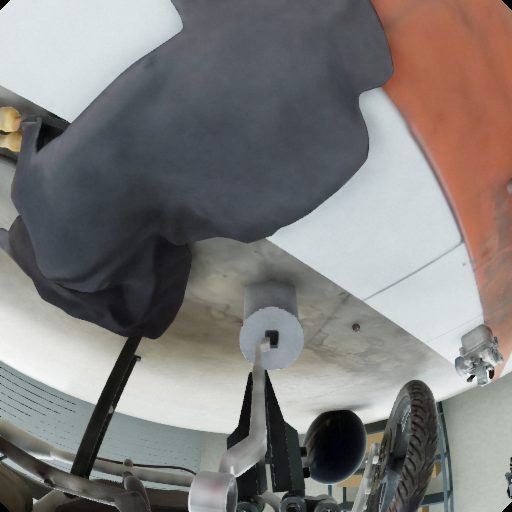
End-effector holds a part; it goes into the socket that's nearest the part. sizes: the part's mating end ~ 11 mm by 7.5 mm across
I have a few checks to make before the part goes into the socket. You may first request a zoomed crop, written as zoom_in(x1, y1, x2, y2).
zoom_in(210, 300, 310, 400)
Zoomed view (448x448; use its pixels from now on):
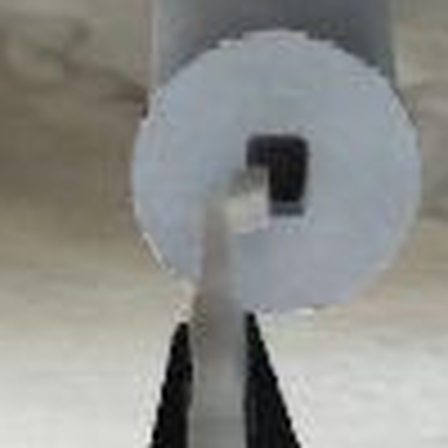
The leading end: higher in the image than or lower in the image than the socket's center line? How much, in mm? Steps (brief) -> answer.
Leading end at (250, 191), socket at (276, 176)
Gap along the axis ≈ 1.7 mm
Pushed straight in, it lands at (250, 190)
Its miss has a component of 13.6 px down in the image
Scale that way ≈ 5.39 px/mm
Offset = 13.6 / 5.39 = 2.5 mm
Answer: 2.5 mm lower
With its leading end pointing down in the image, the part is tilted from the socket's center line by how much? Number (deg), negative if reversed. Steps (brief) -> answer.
Leading end at (250, 191)
50 mm back along its center line: (256, 267)
If it were straight, that would be at (246, 248)
The difference has a component of 18.9 px down in the image
At about 7.1 px/mm, that's 18.9 / 7.1 = 2.7 mm
Its back end leans asin(2.7 / 50) = 3° that way, so its leading end points up in the image
Answer: -3
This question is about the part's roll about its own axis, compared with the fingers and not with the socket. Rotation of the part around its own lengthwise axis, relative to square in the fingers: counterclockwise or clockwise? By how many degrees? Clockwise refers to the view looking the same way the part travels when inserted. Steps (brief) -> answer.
Across its leading end, its midline runs from (231, 192) to (269, 190)
Square in the fingers, that would run from (231, 194) to (269, 188)
So it's rolled about 5° clockwise
Answer: 5 deg clockwise
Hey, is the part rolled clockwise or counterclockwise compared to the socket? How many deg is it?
4 deg counterclockwise
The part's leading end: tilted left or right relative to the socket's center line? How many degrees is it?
2 deg left
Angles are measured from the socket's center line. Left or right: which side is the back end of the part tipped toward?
Right
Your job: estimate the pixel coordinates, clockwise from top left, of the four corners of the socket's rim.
(245, 135), (309, 136), (307, 217), (244, 216)
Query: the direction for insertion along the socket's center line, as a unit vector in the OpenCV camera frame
[0.05, 0.20, 0.98]
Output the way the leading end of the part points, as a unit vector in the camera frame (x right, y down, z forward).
[0.02, 0.14, 0.99]
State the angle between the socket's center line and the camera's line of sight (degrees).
8
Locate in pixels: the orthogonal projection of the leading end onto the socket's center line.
(276, 177)
